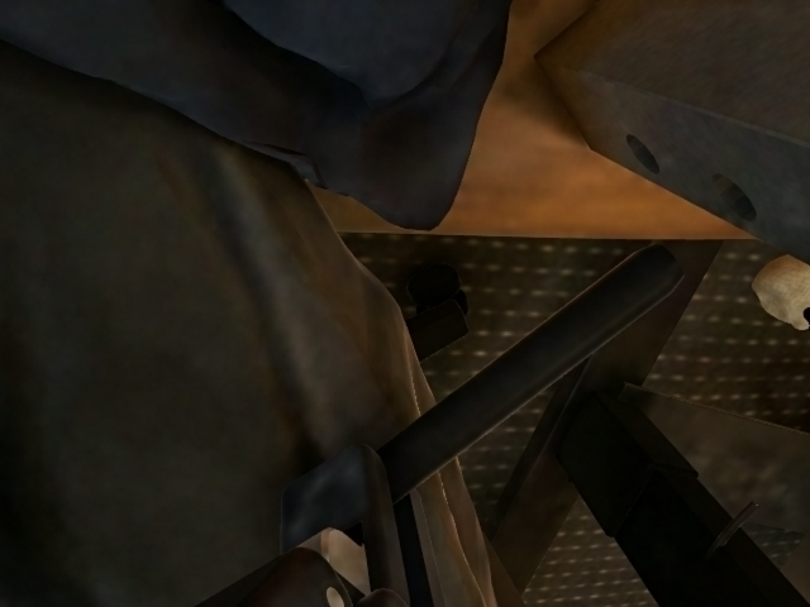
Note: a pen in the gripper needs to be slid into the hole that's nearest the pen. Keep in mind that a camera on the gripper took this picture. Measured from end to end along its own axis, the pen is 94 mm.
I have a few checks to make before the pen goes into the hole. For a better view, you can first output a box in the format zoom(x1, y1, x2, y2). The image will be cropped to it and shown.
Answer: zoom(420, 0, 810, 390)
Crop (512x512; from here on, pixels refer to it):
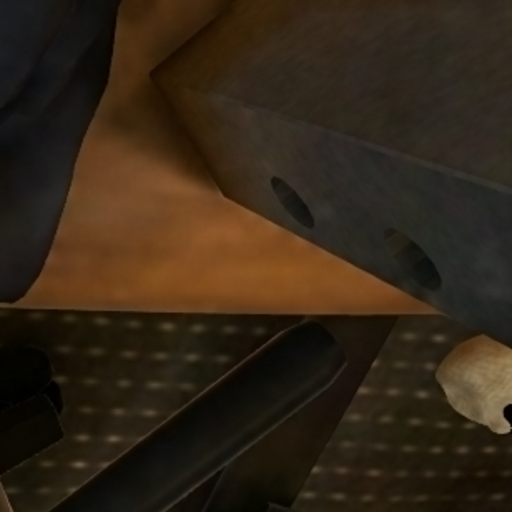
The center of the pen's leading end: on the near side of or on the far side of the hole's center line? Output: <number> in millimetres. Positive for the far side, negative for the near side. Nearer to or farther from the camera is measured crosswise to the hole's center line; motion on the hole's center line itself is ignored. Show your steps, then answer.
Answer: Leading end at (326, 342), hole at (412, 259)
Gap along the axis ≈ 18.9 mm
Pushed straight in, it lands at (428, 263)
Its miss has a component of 9.6 px to the near side
Scale that way ≈ 2.28 px/mm
Offset = 9.6 / 2.28 = 4.2 mm
Answer: -4.2
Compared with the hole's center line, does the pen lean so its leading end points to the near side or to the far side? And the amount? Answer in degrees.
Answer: 4° to the far side
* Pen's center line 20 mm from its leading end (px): (221, 421)
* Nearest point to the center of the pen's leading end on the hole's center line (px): (313, 335)
